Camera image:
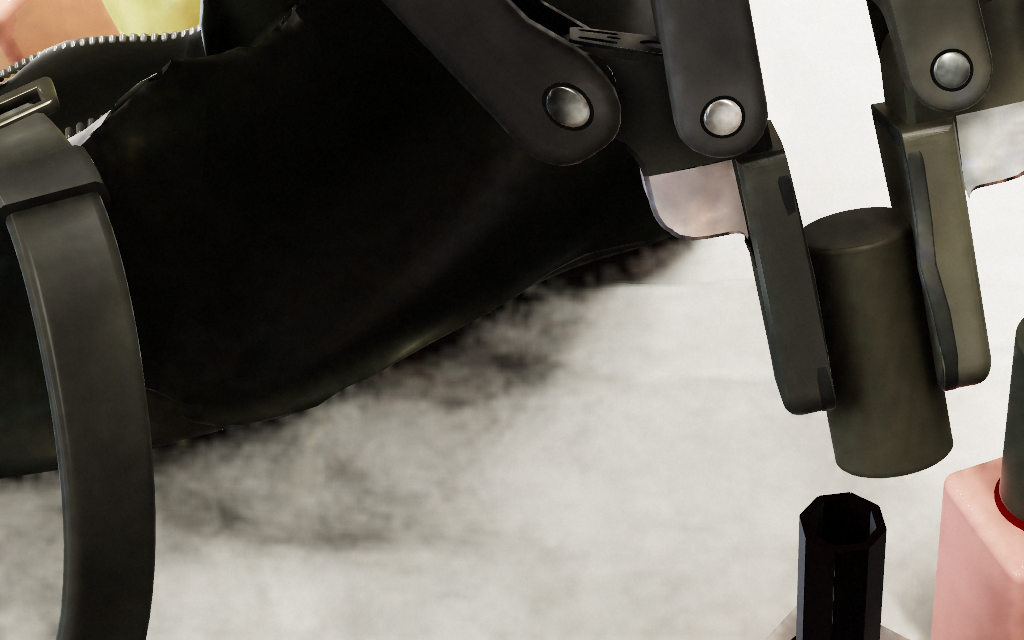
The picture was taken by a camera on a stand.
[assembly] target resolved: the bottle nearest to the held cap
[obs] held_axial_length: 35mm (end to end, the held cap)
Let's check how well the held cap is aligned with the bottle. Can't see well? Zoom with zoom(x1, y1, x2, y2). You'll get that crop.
zoom(564, 180, 1024, 640)
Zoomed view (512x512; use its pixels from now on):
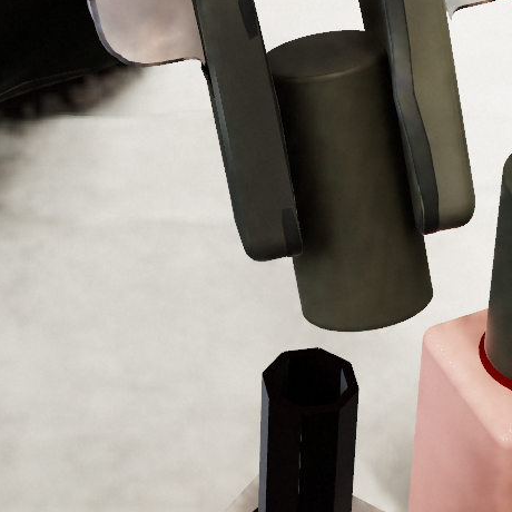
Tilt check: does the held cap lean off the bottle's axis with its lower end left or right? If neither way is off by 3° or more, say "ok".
right
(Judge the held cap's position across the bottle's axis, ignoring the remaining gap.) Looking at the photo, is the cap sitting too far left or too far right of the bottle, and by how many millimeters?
Too far right, 6.8 mm
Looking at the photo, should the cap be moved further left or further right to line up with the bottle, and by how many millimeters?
Further left, 6.8 mm
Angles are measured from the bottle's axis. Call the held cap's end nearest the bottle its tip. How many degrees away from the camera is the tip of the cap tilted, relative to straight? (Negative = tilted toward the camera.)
-18°
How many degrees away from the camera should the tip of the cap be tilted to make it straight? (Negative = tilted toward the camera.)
18°
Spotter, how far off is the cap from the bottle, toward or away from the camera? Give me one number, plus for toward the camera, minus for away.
-3.0 mm
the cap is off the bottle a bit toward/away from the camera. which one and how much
away, 3.0 mm
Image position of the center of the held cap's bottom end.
(367, 303)
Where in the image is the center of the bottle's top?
(310, 380)
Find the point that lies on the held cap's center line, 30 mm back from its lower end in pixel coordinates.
(328, 87)
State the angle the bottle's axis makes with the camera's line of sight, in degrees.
45°
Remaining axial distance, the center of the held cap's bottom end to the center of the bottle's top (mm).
11.7 mm
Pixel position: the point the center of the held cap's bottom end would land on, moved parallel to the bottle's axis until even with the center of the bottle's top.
(363, 368)
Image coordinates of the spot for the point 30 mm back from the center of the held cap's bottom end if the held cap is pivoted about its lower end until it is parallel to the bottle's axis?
(379, 123)
